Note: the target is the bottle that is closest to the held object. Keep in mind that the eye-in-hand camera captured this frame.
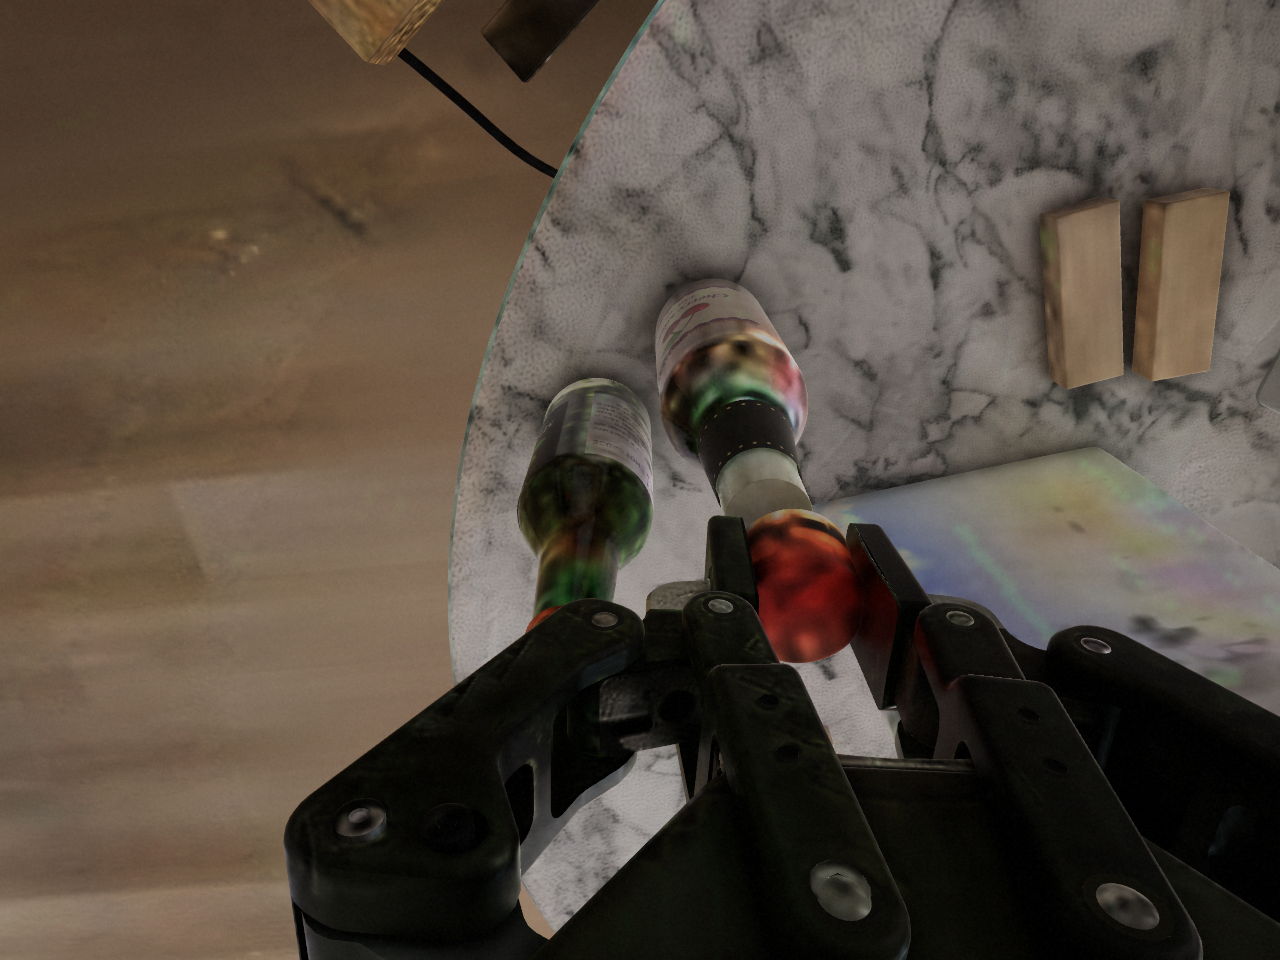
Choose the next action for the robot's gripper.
Shift the held object 2 mm to the left. Then guide it straight on.
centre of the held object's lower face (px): (789, 559)
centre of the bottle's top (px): (768, 518)
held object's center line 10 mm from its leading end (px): (796, 584)
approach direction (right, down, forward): [0.00, -0.43, 0.90]
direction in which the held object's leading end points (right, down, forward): [0.04, -0.41, 0.91]
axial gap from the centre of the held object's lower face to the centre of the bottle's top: 20 mm
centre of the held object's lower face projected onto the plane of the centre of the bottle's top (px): (775, 516)
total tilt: 2.5 deg
